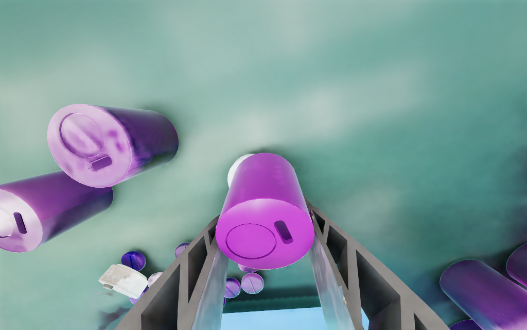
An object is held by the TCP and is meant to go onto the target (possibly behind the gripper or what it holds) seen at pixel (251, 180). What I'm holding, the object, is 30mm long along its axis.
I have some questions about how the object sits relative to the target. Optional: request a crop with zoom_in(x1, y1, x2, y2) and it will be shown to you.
zoom_in(180, 130, 340, 290)
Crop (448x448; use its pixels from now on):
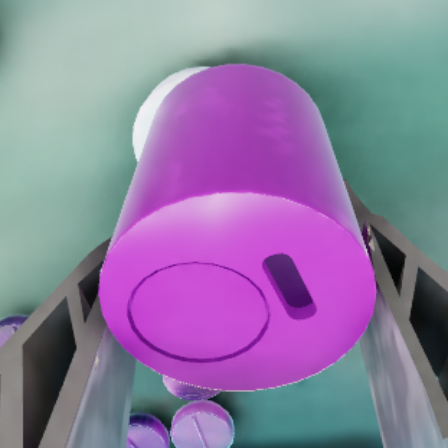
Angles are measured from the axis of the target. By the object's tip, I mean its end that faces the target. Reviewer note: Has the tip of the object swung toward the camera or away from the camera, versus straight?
The tip has swung 11° toward the camera.
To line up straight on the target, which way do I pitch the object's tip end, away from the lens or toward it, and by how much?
Away from the lens, 11°
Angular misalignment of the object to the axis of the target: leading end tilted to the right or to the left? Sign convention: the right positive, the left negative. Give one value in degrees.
-3
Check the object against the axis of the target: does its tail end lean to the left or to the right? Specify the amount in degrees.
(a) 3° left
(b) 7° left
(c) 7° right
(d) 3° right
d
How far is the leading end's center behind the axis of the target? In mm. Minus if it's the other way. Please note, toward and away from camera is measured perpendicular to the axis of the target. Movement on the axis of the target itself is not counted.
-2.5
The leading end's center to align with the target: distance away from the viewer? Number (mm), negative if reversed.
2.5
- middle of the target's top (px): (200, 142)
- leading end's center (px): (237, 144)
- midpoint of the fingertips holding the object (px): (235, 162)
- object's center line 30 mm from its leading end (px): (236, 304)
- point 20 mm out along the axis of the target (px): (184, 197)
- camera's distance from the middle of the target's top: 7.9 cm
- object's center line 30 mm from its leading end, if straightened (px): (230, 254)
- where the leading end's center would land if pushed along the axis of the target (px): (238, 135)
